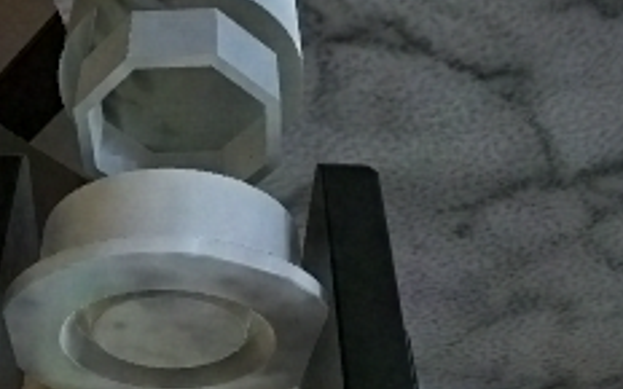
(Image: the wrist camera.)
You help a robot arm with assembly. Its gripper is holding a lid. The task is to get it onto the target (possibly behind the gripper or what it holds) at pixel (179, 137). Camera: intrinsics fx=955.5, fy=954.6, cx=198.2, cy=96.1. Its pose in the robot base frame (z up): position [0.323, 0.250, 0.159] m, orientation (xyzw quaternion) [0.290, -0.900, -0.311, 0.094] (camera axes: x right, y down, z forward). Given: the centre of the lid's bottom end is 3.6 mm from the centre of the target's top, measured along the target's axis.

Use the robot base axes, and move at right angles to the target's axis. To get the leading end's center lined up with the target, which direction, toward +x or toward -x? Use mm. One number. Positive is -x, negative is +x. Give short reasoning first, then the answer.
Move to the right ≈ 0.3 mm, along [-0.84, -0.54, 0.00]
Move further from the camera ≈ -12.3 mm, along [-0.54, 0.84, 0.00]
x: 0.3 × -0.84 + -12.3 × -0.54 = 6.4 mm
Answer: -6.4
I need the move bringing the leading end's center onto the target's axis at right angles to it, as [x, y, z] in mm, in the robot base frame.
[6.4, -10.5, 0.0]
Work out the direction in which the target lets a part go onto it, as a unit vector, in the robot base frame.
[0.00, 0.00, -1.00]
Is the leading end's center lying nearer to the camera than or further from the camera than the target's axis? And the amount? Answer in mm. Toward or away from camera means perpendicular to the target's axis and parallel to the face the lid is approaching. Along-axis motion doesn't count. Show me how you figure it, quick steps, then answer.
Leading end at (171, 242), target at (179, 137)
Gap along the axis ≈ 3.6 mm
Pushed straight on, it lands at (172, 219)
Its miss has a component of 81.9 px further from the camera
Scale that way ≈ 6.65 px/mm
Offset = 81.9 / 6.65 = 12.3 mm
Answer: Further, 12.3 mm
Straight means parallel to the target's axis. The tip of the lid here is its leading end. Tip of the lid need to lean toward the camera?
No
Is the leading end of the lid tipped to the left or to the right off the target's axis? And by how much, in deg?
Left, 1°
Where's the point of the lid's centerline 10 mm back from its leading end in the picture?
(169, 324)
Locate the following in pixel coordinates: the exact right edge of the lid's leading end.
(298, 247)
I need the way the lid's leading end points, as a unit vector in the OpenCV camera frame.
[0.01, -0.76, 0.65]
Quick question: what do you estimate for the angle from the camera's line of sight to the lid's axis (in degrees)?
58°
